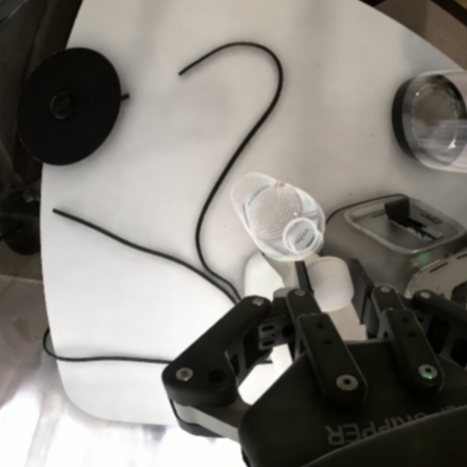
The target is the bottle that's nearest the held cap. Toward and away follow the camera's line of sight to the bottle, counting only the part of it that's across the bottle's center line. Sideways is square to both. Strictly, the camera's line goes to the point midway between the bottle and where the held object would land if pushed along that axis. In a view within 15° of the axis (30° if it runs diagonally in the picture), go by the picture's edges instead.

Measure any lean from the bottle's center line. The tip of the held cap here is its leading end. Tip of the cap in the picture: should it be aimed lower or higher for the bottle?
lower

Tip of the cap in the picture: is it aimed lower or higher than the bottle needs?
higher

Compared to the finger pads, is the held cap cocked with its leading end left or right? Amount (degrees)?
0 degrees

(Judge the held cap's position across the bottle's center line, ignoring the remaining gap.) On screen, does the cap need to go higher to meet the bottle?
Yes

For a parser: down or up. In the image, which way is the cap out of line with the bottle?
down

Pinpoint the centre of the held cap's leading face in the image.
(325, 274)

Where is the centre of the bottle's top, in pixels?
(309, 243)

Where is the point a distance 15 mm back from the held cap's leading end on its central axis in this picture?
(329, 292)

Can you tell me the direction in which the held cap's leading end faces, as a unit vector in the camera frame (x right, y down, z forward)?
[-0.04, -0.66, 0.75]

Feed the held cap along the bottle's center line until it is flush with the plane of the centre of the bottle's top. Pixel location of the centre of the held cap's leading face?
(302, 251)

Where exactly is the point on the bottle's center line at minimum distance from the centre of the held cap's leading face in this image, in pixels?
(333, 265)
